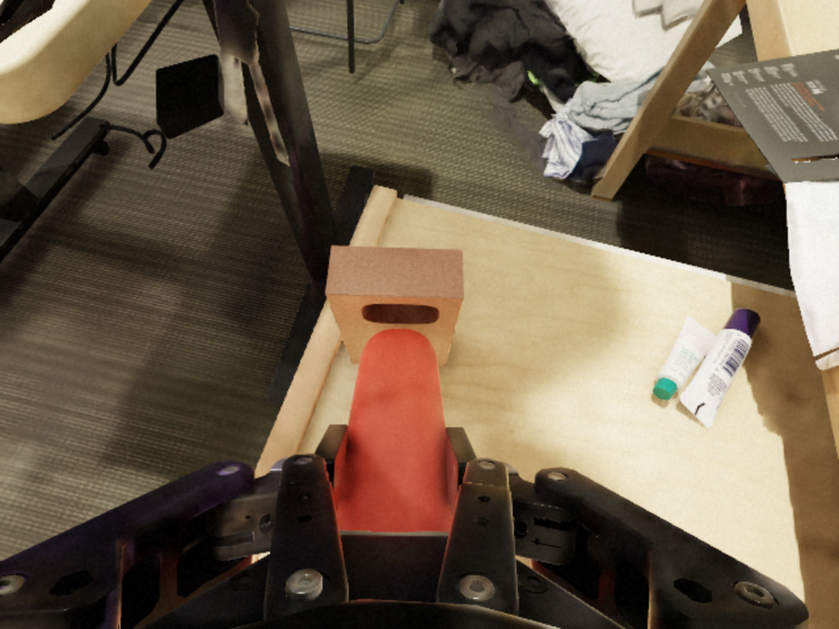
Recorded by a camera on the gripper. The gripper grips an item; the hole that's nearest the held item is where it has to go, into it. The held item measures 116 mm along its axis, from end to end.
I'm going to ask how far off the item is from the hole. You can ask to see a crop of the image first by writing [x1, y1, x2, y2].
[200, 240, 570, 610]
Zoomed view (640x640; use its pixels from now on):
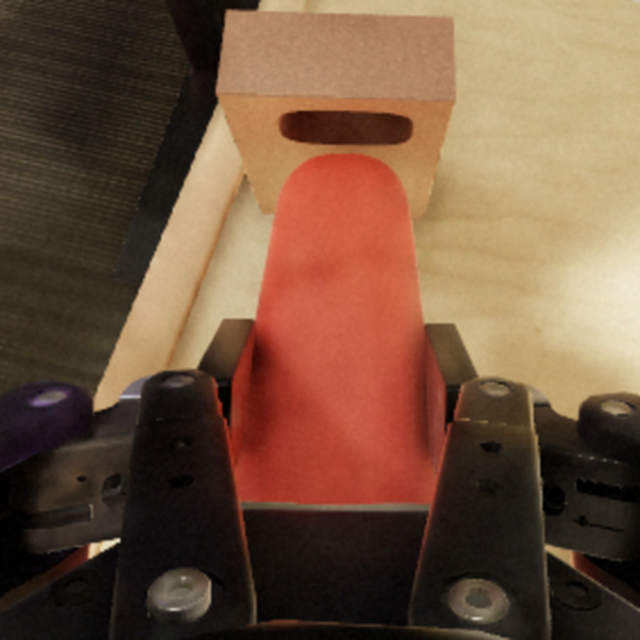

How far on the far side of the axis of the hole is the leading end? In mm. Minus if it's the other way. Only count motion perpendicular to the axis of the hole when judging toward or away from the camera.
9.5

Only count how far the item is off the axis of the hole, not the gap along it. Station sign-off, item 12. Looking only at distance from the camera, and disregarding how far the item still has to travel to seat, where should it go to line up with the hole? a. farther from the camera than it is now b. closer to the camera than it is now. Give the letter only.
b

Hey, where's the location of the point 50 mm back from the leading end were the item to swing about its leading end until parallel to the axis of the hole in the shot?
(337, 354)

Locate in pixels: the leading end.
(344, 164)

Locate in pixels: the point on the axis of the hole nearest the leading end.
(345, 151)

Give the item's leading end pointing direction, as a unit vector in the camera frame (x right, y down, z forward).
[0.00, -0.79, 0.61]

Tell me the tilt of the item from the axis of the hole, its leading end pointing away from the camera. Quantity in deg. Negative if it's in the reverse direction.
13

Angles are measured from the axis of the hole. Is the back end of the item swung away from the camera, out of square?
No

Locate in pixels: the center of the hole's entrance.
(346, 129)

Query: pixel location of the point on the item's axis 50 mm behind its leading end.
(339, 343)

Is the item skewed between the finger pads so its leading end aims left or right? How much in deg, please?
0 degrees

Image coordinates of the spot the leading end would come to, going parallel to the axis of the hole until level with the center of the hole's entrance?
(345, 143)

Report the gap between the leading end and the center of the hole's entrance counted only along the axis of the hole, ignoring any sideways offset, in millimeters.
6.4 mm
